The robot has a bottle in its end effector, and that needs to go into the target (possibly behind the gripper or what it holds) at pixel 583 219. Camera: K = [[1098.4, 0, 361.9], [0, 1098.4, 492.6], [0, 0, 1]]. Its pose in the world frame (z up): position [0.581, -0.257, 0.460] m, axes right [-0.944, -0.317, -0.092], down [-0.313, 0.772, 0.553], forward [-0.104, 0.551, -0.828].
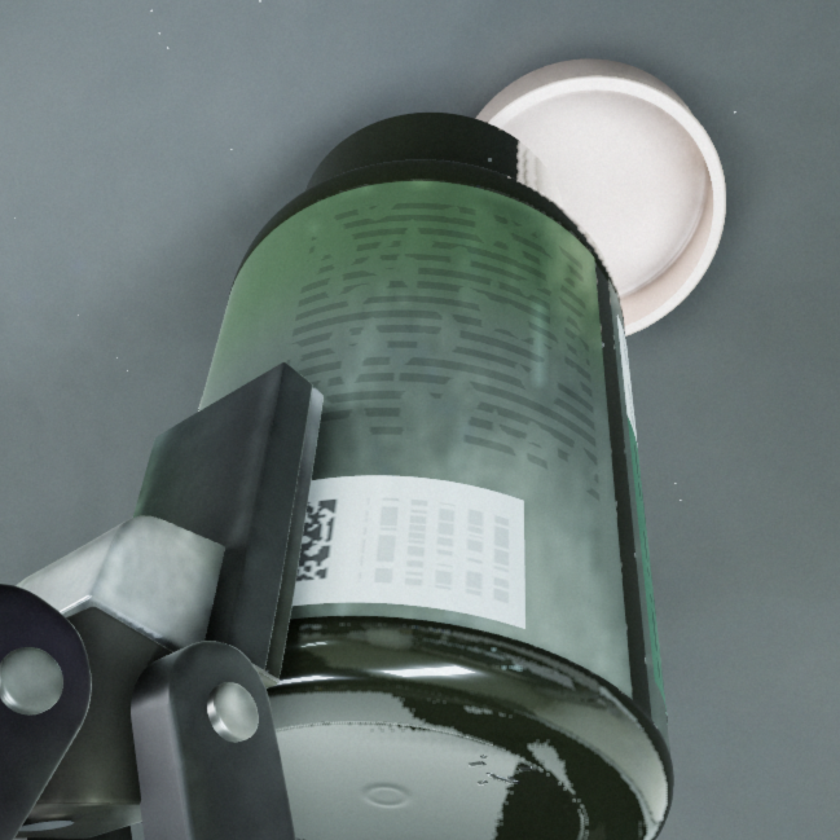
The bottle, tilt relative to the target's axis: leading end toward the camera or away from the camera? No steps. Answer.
Toward

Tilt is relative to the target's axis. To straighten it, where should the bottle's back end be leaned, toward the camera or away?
It should be leaned toward the camera.

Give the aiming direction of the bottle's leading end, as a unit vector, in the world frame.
[0.08, -0.24, -0.97]

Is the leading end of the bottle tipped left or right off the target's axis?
Right

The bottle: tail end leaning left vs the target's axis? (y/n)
Yes

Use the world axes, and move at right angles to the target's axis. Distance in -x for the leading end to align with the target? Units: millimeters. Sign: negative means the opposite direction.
+29

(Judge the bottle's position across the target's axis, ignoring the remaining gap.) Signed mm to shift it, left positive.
-28 mm

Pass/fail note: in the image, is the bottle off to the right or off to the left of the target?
Off to the left

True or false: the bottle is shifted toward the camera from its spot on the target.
True

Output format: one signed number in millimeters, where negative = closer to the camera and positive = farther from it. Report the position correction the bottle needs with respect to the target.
7

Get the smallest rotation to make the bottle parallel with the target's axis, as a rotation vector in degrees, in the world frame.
[14, 5, 0]

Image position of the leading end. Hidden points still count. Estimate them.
(431, 233)

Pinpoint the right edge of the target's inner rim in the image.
(714, 207)

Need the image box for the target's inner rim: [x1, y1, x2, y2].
[458, 89, 713, 332]

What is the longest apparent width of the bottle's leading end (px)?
266 px

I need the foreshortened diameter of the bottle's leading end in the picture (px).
224 px

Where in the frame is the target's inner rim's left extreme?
(457, 230)

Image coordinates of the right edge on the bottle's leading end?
(565, 223)

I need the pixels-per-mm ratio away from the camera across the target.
5.0

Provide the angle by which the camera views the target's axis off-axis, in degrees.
20.4 deg

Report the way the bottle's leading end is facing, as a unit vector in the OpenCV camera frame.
[0.09, -0.74, 0.66]

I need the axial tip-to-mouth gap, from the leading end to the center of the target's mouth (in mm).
20 mm
